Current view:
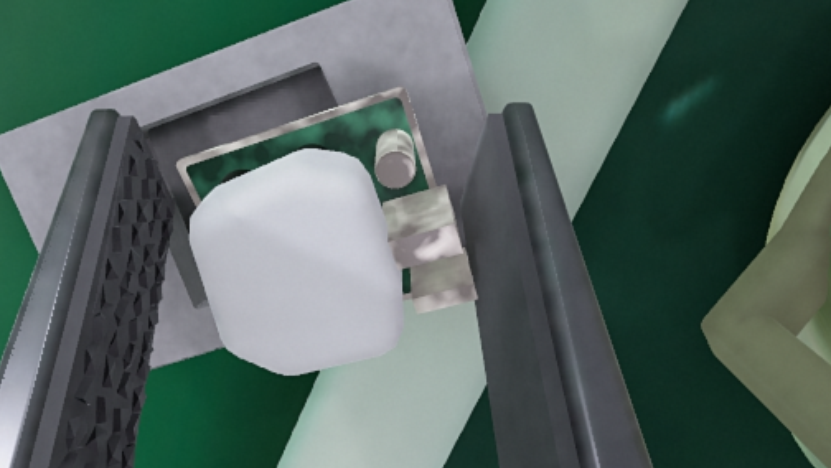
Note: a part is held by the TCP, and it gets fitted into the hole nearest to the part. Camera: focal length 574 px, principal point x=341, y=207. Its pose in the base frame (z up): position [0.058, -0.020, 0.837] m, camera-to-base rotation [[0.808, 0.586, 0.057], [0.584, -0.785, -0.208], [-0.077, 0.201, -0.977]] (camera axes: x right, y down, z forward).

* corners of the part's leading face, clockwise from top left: x=177, y=159, x=414, y=80, x=474, y=277, x=262, y=331
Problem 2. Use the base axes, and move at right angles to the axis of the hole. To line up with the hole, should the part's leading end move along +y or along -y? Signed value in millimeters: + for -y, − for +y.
7.2
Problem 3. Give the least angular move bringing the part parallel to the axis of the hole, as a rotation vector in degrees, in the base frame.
[-11, -7, 0]
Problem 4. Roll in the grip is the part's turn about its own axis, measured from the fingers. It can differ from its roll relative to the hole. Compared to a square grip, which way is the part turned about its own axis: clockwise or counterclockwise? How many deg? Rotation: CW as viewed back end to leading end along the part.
counterclockwise, 19 degrees
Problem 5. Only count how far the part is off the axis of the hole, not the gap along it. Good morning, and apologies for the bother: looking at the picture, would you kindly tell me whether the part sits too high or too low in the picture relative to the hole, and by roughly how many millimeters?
Too low, by 2.7 mm
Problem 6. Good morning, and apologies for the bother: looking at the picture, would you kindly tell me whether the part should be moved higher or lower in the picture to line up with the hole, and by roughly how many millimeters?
Higher, by 2.7 mm
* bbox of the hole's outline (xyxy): [121, 57, 392, 310]
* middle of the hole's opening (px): x=257, y=191
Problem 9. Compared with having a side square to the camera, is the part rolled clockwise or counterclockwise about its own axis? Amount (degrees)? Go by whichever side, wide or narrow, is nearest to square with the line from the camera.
counterclockwise, 31 degrees
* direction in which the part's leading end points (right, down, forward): [0.08, -0.42, 0.91]
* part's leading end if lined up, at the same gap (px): x=240, y=203
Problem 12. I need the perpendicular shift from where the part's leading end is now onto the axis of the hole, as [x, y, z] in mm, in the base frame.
[-14.5, -7.2, 0.0]
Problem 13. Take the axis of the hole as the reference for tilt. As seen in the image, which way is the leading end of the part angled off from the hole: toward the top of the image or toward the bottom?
top
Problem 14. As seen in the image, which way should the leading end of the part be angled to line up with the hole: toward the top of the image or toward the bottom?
bottom
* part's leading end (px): x=329, y=219
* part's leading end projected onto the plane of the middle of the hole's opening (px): x=336, y=205
